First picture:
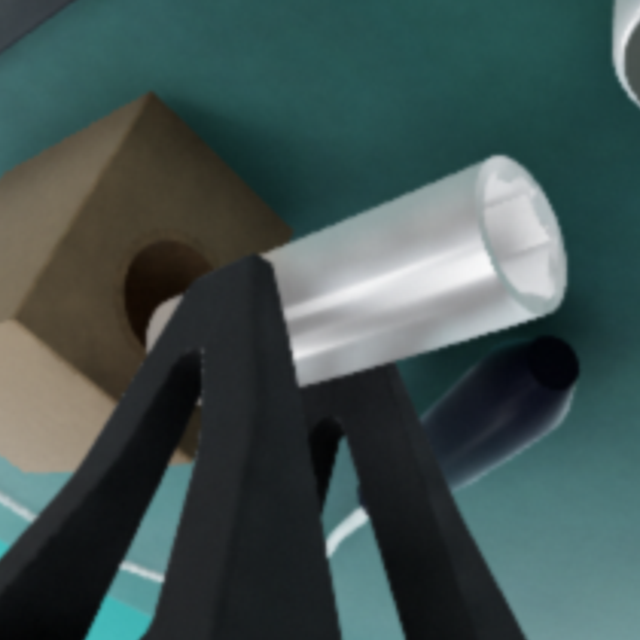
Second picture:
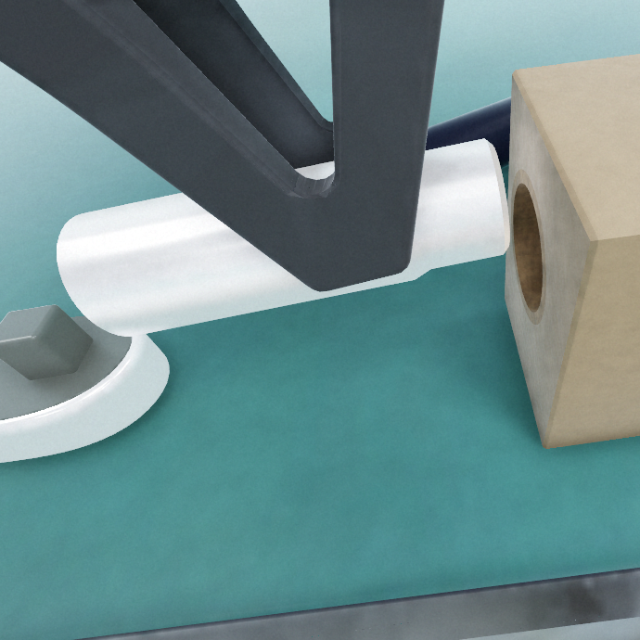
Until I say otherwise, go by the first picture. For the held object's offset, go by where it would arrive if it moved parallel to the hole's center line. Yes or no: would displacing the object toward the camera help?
No

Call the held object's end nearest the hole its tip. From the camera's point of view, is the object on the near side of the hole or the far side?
The near side.

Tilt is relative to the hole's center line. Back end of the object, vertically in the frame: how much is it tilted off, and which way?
3°, up

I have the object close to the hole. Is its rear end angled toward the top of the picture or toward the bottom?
Top

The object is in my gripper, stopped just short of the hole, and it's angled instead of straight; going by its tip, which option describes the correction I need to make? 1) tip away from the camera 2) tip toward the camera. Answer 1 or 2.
1

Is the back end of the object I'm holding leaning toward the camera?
No.

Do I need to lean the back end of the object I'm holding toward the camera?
Yes.

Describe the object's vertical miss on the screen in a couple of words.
Too far down

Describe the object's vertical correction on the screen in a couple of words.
Move it up
